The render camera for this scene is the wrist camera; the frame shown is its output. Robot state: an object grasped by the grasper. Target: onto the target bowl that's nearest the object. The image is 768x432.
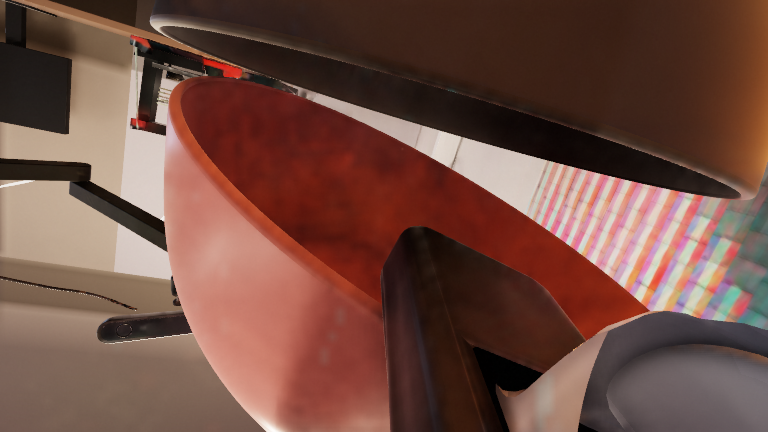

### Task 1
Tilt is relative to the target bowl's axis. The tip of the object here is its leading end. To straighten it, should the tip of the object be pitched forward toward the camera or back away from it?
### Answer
The tip should be pitched back away from the camera.
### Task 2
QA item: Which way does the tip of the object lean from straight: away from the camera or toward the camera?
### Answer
The tip leans 3° toward the camera.
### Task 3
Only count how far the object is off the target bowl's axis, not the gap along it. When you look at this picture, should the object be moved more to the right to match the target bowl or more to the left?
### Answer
left
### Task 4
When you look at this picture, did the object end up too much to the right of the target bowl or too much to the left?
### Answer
right
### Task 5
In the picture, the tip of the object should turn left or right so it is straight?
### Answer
left
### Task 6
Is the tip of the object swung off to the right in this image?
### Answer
Yes.
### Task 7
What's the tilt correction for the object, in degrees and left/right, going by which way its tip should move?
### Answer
13° left
